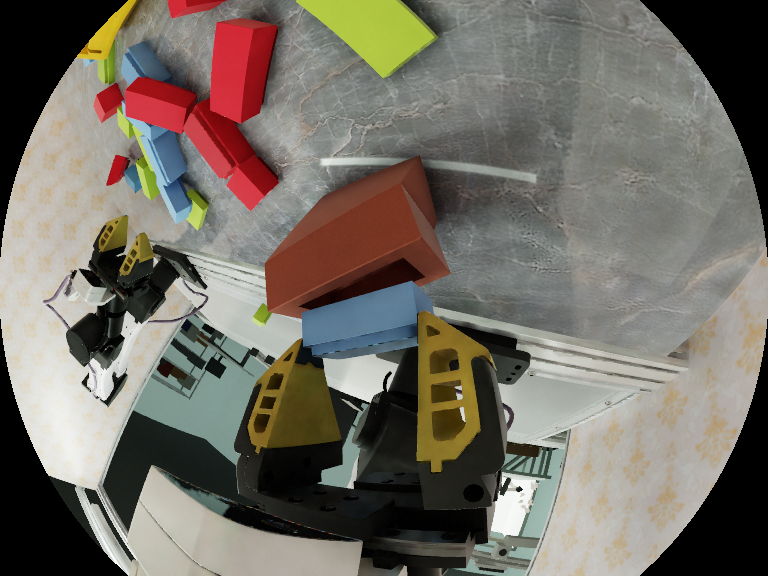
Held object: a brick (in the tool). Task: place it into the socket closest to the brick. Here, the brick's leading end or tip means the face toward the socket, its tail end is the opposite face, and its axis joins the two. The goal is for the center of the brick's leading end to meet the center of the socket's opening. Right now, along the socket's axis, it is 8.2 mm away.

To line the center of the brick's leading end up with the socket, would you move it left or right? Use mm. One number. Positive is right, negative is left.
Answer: -1

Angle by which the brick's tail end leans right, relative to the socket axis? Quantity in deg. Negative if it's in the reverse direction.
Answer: -7

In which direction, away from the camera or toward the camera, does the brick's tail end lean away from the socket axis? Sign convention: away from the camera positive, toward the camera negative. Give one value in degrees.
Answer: 0

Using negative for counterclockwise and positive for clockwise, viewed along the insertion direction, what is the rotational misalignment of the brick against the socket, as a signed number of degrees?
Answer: +2°

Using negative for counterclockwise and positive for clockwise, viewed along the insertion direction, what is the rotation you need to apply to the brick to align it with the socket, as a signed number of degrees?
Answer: -2°

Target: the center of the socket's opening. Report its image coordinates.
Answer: x=361, y=291

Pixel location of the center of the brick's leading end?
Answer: x=366, y=305

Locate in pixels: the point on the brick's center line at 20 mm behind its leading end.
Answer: x=369, y=342

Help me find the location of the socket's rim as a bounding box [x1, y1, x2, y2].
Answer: [298, 257, 425, 315]

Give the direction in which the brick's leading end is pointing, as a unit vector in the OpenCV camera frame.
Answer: [-0.12, -0.92, 0.37]

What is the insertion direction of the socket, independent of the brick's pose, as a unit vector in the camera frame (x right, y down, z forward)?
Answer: [-0.24, -0.90, 0.36]

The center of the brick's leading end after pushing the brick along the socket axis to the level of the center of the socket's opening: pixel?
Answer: x=362, y=291
